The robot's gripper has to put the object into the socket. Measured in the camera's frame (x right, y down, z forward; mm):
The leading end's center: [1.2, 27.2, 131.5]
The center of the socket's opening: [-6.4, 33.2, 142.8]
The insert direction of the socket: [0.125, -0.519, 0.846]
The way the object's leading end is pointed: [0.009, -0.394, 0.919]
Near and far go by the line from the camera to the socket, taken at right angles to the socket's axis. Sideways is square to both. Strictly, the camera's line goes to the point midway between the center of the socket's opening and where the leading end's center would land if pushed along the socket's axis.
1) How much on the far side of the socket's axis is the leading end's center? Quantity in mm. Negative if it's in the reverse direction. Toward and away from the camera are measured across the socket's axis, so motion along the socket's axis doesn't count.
-12
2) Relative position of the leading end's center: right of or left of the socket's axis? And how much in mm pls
right, 7 mm
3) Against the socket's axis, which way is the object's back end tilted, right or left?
right
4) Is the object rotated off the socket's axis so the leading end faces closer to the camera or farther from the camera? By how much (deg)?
farther, 9°
